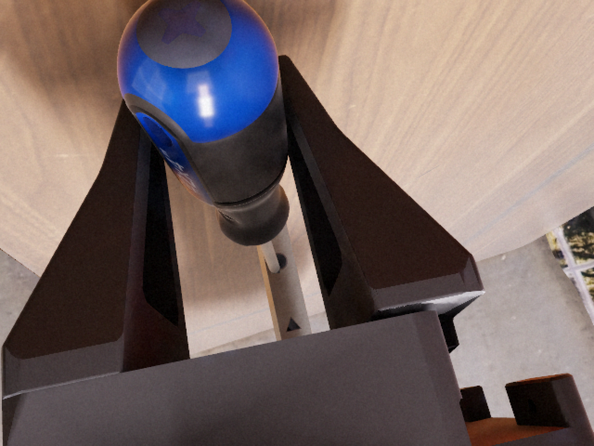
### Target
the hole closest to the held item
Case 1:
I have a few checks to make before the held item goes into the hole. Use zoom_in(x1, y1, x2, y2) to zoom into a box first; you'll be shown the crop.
zoom_in(220, 220, 320, 320)
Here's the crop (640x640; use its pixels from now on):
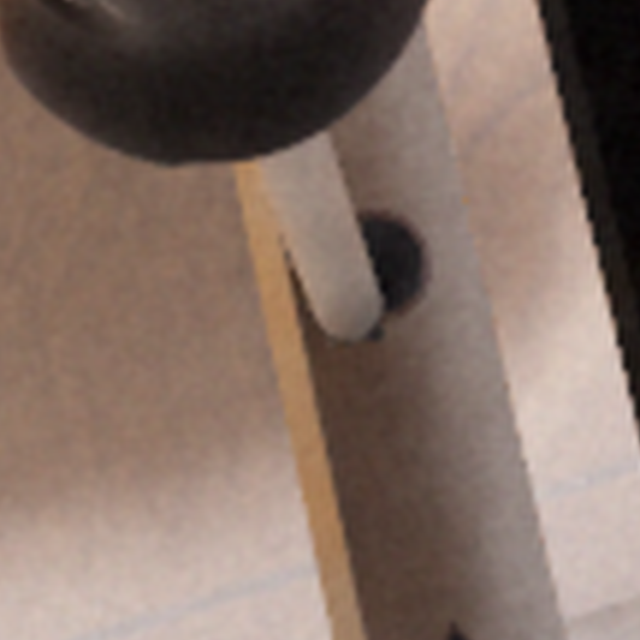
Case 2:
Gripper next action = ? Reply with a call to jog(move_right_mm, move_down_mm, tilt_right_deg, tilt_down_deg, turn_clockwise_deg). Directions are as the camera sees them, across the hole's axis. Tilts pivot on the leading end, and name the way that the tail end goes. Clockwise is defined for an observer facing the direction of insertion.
jog(1.9, -8.8, 7, -2, 0)
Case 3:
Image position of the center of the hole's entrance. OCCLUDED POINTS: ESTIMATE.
(374,265)
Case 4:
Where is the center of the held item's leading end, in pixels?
(358,331)
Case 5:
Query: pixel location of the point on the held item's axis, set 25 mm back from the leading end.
(334,266)
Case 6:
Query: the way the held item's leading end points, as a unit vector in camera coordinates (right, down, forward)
[0.04, 0.30, 0.95]
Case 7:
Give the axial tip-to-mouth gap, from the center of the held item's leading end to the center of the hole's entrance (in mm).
9.8
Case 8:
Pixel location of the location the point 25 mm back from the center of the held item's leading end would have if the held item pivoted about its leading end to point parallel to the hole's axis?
(371,257)
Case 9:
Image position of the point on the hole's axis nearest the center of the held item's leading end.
(379,237)
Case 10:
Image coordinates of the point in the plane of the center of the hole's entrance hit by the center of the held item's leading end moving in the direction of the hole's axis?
(353,357)
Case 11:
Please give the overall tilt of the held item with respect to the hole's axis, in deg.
7
